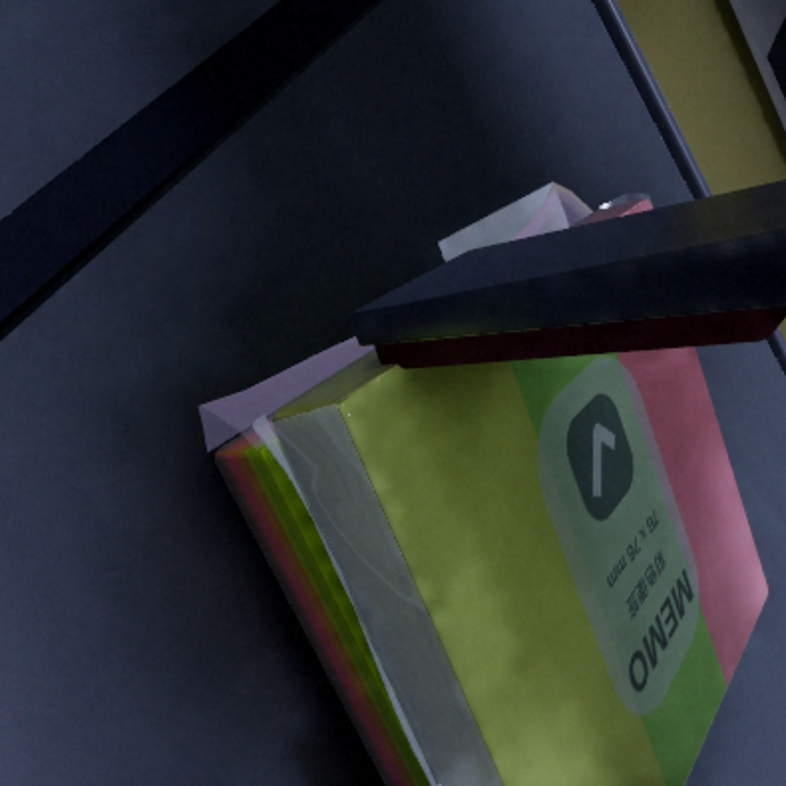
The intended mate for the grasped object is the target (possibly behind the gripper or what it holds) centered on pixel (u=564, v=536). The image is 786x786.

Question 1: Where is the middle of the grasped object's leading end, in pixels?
[568, 536]

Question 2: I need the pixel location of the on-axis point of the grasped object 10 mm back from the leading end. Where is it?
[628, 533]

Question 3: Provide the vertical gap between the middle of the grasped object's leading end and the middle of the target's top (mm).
6.5

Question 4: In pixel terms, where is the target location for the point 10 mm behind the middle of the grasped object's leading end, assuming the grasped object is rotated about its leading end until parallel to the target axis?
[625, 537]

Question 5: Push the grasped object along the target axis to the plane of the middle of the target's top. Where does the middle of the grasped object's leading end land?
[534, 536]

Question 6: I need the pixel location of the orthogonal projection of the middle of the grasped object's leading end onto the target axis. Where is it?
[597, 537]

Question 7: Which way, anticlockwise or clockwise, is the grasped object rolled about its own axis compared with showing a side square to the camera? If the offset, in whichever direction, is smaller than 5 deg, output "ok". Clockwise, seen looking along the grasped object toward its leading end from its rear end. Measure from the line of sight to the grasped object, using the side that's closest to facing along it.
Anticlockwise

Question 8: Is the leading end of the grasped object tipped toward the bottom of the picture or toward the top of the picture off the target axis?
Down

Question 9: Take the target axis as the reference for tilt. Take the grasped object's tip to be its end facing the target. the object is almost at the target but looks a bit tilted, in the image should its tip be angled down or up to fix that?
its tip should be angled up.

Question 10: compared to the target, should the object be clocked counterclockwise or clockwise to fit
counterclockwise

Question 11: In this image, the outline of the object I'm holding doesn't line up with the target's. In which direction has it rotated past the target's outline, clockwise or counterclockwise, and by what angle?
Clockwise, 2°.

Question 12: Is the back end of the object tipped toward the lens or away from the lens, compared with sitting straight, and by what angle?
Away from the lens, 5°

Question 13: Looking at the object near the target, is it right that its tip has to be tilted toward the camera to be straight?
No

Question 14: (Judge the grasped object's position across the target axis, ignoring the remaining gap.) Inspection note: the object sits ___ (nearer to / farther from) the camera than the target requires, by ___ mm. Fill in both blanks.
Nearer to, 7.1 mm

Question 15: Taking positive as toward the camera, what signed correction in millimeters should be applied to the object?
-7.1 mm
